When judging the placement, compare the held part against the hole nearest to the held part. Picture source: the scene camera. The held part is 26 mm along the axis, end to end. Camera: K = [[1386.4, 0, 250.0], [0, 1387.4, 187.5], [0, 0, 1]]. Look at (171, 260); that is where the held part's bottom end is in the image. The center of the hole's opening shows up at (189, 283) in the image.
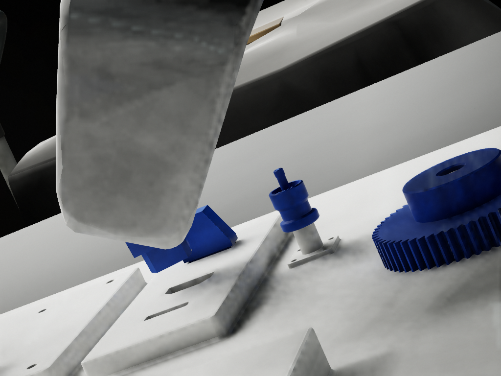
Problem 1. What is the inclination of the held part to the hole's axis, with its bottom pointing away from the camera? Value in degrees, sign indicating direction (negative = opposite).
+14.8
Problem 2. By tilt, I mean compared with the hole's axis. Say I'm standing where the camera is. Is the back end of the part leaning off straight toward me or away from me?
Toward
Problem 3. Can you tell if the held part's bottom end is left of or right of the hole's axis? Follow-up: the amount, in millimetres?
Left, 2.4 mm
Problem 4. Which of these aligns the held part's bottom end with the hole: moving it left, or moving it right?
Right
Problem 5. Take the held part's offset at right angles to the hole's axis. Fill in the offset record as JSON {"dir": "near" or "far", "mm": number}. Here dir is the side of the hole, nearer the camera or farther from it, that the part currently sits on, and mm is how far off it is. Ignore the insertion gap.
{"dir": "far", "mm": 6.8}
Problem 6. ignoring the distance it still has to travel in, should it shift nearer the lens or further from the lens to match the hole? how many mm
nearer the lens, 6.8 mm
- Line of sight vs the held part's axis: 64.5°
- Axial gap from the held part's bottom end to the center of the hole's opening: 9.1 mm
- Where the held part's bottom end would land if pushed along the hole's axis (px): (181, 282)
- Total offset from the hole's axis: 7.2 mm
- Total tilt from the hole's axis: 15.4°
